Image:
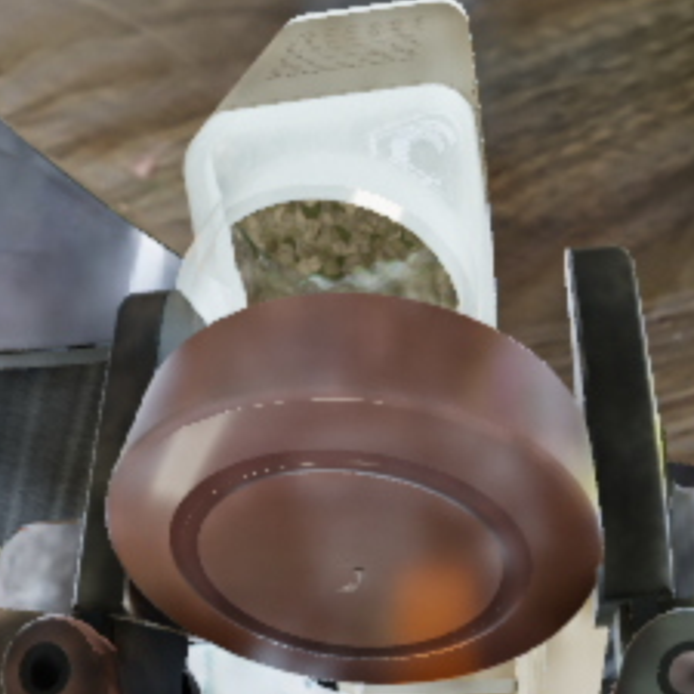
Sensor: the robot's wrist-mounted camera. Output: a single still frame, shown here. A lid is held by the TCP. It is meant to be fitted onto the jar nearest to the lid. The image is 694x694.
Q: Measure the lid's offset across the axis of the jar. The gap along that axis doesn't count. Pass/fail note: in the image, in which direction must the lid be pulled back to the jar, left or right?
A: Left

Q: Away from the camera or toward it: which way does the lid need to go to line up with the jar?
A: away

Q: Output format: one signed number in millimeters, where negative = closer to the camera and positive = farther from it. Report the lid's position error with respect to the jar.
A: -2.4

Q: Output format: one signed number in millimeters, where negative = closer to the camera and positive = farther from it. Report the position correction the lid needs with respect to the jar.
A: 2.4

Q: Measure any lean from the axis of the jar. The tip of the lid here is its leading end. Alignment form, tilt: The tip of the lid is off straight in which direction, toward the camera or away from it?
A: The tip is off straight by 8° toward the camera.

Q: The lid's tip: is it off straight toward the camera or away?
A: Toward, by 8°.

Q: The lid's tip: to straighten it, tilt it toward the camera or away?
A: Away, by 8°.
